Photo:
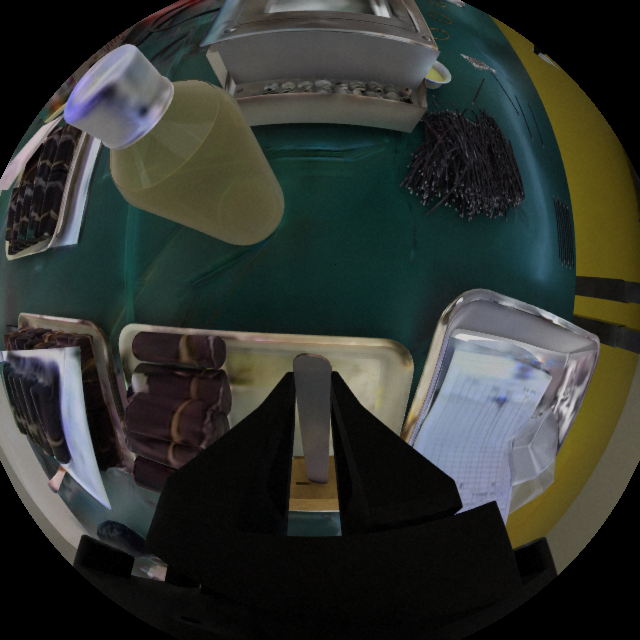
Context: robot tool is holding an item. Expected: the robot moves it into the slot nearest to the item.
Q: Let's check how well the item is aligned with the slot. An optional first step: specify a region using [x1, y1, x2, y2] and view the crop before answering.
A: [250, 440, 350, 540]
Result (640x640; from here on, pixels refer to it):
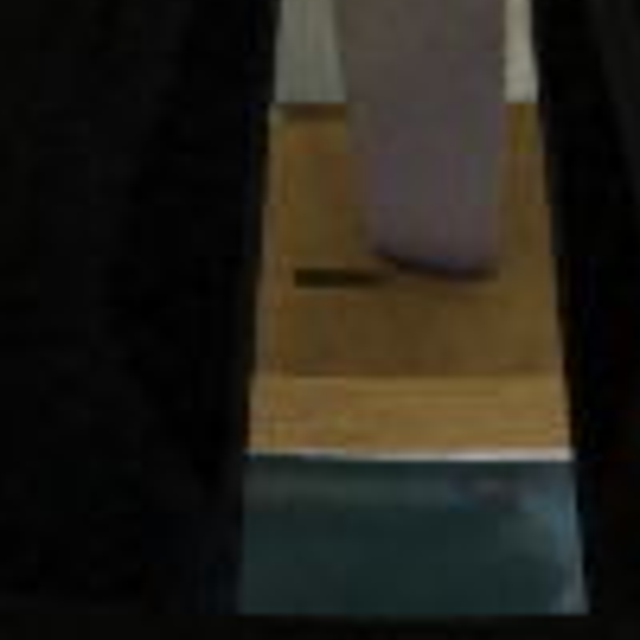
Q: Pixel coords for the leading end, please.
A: (433, 274)
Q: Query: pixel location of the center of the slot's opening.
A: (361, 278)
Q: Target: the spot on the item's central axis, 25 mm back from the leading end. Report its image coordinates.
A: (430, 209)
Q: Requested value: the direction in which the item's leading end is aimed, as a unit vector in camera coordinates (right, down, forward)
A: [0.01, 0.86, 0.52]
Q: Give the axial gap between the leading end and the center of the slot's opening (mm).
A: 1
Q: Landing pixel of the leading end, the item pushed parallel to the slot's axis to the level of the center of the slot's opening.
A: (433, 278)
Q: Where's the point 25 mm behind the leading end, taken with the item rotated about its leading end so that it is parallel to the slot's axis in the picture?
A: (430, 192)
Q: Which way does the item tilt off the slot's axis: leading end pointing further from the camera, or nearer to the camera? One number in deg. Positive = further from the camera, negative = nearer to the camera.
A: 6
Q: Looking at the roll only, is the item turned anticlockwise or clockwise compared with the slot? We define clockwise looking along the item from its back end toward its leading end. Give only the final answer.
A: clockwise
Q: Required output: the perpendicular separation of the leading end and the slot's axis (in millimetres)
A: 10
